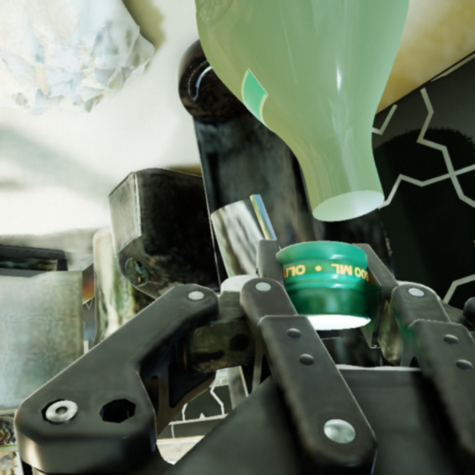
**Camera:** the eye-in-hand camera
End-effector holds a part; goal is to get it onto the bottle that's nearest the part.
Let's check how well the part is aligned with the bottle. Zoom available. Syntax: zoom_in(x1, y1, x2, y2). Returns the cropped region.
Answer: zoom_in(170, 130, 390, 350)
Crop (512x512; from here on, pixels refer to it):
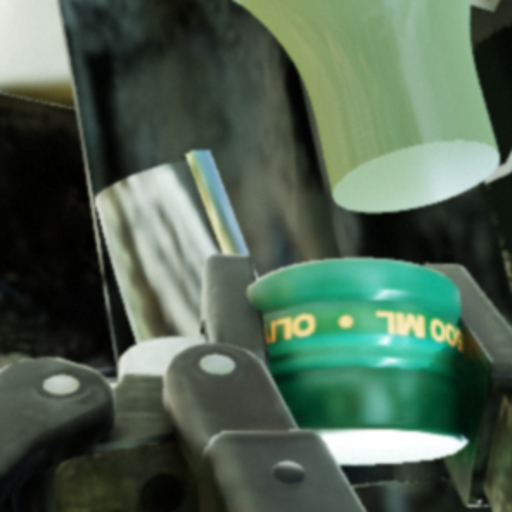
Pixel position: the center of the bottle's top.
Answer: [415, 178]
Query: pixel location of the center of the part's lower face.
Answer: [349, 290]
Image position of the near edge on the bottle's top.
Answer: [411, 146]
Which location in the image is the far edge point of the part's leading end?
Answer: [359, 320]
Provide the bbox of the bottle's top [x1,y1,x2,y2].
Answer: [331, 140, 499, 212]
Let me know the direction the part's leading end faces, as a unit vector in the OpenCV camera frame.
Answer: [0.03, -0.94, 0.35]
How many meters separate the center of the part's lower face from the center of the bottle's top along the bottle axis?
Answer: 0.0157 m
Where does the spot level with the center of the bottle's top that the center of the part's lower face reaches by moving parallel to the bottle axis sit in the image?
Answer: [328, 193]
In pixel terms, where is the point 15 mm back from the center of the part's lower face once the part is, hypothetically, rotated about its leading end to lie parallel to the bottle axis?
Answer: [370, 389]
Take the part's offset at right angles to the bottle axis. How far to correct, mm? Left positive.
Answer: -13.0 mm
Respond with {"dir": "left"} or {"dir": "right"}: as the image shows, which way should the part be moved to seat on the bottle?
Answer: {"dir": "right"}
